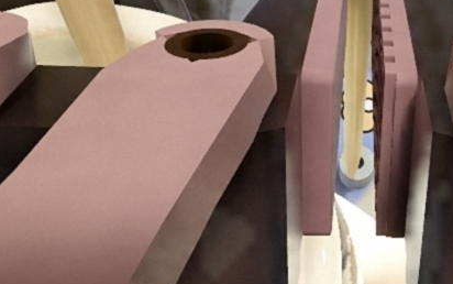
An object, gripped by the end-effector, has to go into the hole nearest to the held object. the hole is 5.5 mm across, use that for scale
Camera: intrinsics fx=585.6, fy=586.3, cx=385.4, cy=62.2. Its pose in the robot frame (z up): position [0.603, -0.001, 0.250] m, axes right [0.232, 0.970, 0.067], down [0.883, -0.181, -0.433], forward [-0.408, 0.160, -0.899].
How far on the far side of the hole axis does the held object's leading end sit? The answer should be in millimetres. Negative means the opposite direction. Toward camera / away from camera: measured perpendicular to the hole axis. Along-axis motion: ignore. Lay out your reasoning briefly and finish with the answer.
Bottom at (351, 175), hole at (357, 162)
Gap along the axis ≈ 6.4 mm
Pushed straight in, it lands at (351, 179)
Its miss has a component of 17.3 px to the near side
Scale that way ≈ 2.42 px/mm
Offset = 17.3 / 2.42 = 7.1 mm
Final answer: -7.1

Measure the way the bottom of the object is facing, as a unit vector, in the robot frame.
[0.04, -0.01, -1.00]

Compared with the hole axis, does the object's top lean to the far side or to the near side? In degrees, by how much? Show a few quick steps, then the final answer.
If it were straight, the object would be seen about 15° from end-on
It's seen about 17° from end-on
Its top leans 17 - 15 = 2° to the far side, so its bottom points to the near side
Final answer: 2° to the far side

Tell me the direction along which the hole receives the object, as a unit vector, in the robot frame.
[0.00, 0.00, -1.00]

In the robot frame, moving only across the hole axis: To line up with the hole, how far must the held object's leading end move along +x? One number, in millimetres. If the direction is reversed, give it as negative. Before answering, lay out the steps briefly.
Move right ≈ 2.0 mm, along [0.28, 0.96, 0.00]
Move to the far side ≈ 7.1 mm, along [-0.96, 0.28, 0.00]
x: 2.0 × 0.28 + 7.1 × -0.96 = -6.3 mm
Final answer: -6.3

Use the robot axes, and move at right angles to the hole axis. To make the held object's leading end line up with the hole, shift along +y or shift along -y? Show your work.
Move right ≈ 2.0 mm, along [0.28, 0.96, 0.00]
Move to the far side ≈ 7.1 mm, along [-0.96, 0.28, 0.00]
y: 2.0 × 0.96 + 7.1 × 0.28 = 3.9 mm
Final answer: +y

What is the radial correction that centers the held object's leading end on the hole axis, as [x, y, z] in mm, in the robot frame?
[-6.3, 3.9, 0.0]
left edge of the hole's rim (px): (350, 161)
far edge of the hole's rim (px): (357, 155)
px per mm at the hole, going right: 2.4
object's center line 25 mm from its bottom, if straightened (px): (352, 156)
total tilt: 2°
